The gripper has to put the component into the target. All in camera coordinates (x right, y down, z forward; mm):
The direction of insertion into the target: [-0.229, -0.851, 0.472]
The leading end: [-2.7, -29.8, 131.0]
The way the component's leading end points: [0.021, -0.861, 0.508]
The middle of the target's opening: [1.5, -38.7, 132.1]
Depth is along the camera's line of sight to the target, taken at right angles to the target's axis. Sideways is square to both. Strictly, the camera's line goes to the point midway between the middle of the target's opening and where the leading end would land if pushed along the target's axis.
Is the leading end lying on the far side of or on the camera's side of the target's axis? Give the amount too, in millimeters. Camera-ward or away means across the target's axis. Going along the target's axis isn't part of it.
far side, 2 mm
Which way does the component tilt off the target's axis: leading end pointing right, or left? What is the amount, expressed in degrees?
right, 14 deg
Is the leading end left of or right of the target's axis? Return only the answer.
left
